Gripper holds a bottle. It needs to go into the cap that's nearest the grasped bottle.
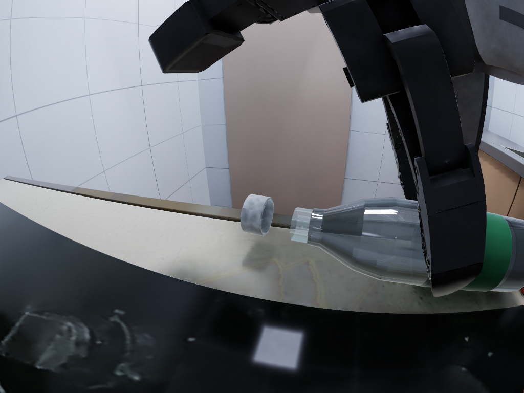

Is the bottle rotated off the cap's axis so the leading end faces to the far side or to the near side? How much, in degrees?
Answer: 0°
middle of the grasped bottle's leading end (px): (294, 223)
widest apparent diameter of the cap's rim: 35 px
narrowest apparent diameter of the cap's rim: 10 px
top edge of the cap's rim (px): (270, 199)
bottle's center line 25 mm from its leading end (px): (329, 229)
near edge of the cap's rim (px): (262, 215)
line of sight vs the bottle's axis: 80°
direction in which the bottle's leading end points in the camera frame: [-0.93, -0.14, 0.33]
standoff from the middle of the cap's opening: 20.3 mm
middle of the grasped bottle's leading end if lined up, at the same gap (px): (294, 221)
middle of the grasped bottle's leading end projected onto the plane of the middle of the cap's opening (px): (266, 218)
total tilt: 0°
